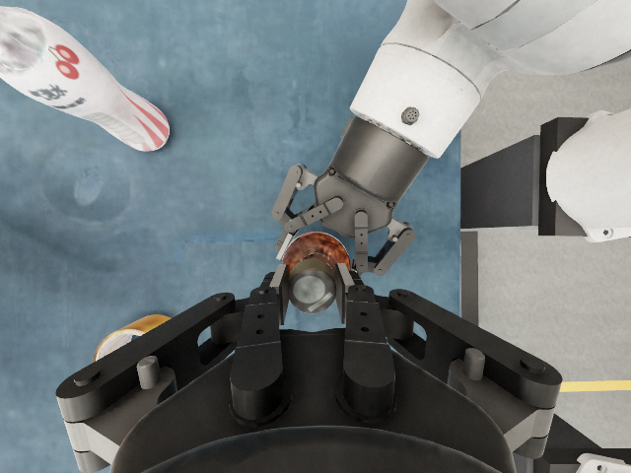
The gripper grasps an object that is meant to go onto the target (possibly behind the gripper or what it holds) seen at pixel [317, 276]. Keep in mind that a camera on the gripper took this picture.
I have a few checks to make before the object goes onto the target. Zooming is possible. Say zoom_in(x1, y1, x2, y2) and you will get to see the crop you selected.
zoom_in(250, 230, 350, 330)
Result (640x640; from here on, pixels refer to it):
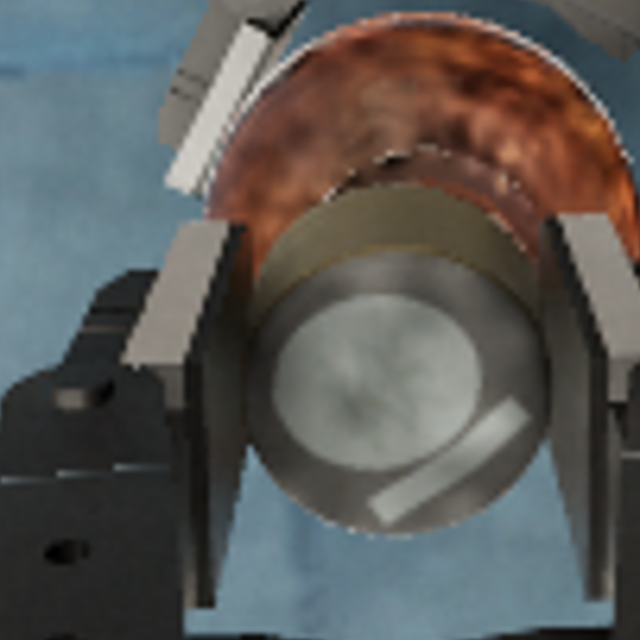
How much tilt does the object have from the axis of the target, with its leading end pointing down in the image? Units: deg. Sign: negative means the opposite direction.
-11
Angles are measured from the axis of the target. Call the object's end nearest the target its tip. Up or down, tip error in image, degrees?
Up 11°
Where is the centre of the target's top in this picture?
(429, 301)
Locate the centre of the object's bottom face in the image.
(395, 324)
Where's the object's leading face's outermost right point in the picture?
(543, 323)
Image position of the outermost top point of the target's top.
(429, 191)
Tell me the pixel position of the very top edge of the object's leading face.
(396, 183)
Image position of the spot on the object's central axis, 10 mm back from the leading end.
(396, 363)
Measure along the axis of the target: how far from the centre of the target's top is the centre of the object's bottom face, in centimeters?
Hard to tell when looking along the axis: about 0.70 to 2.50 cm. A look from the side would help.
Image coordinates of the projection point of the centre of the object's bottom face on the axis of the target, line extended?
(432, 327)
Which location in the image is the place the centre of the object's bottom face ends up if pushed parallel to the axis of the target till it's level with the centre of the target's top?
(395, 299)
